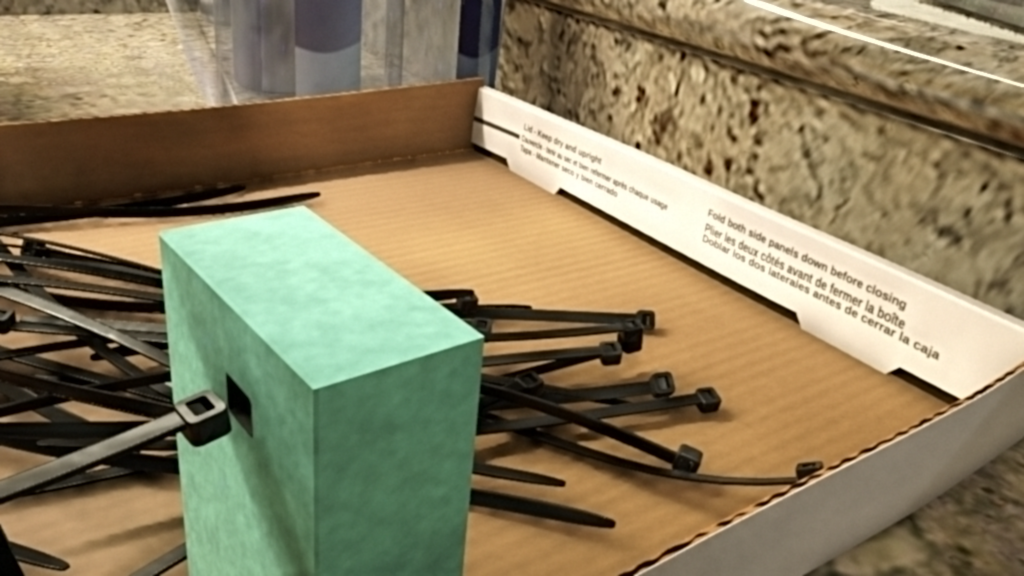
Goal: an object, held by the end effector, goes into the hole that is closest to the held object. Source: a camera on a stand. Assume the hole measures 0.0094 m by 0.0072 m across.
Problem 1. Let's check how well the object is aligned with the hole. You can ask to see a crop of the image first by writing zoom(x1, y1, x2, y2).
zoom(30, 246, 360, 576)
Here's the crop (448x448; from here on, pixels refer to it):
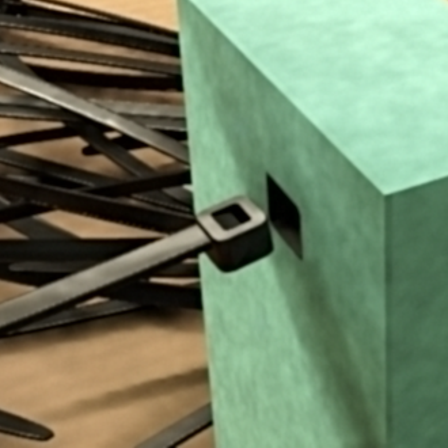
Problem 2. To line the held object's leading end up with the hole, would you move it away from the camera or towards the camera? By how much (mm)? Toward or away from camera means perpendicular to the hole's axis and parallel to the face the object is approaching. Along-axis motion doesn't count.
0 mm
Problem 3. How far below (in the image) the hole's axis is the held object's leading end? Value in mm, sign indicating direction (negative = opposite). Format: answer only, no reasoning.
0
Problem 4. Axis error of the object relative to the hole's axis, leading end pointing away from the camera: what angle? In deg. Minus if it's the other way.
-1
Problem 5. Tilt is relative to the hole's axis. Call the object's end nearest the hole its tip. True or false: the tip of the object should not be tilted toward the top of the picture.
True
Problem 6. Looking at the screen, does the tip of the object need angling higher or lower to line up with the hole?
Lower
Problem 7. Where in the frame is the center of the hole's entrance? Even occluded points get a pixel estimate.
(283, 215)
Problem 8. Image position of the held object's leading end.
(263, 221)
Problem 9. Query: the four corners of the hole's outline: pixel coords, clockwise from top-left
(266, 173), (299, 209), (301, 259), (269, 221)
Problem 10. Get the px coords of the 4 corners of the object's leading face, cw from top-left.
(248, 189), (274, 219), (279, 253), (252, 222)
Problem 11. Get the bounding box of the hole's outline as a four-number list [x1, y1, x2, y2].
[266, 173, 301, 259]
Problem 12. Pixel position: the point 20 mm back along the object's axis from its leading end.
(92, 286)
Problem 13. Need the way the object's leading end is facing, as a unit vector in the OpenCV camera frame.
[0.77, -0.29, 0.58]
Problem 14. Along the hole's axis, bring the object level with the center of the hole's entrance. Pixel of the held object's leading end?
(284, 214)
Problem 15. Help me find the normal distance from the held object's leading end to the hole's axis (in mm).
0 mm
